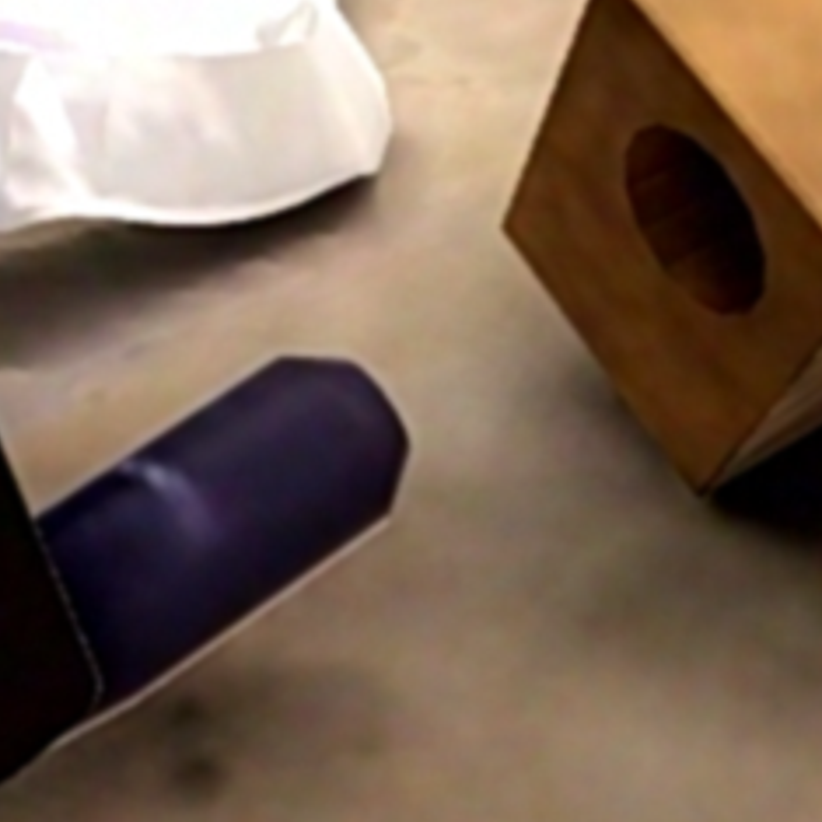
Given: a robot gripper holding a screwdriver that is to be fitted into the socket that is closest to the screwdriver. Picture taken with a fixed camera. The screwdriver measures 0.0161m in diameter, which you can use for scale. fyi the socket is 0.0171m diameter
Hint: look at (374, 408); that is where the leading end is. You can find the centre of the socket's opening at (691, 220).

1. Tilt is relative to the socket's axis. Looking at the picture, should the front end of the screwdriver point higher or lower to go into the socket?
lower
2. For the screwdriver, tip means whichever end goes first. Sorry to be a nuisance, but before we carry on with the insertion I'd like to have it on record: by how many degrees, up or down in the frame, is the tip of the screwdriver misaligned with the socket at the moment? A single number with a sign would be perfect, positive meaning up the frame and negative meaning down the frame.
+6.2°
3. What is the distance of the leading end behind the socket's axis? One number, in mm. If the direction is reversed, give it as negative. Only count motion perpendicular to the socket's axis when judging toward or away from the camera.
10.1
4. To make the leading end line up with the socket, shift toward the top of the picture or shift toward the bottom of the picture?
up
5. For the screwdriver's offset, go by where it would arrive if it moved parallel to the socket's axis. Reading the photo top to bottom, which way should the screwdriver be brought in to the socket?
Toward the top
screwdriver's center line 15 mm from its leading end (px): (223, 511)
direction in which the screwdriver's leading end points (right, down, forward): [0.82, -0.50, 0.29]
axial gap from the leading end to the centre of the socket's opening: 27.8 mm
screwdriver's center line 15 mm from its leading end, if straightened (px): (213, 493)
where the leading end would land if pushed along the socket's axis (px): (647, 263)
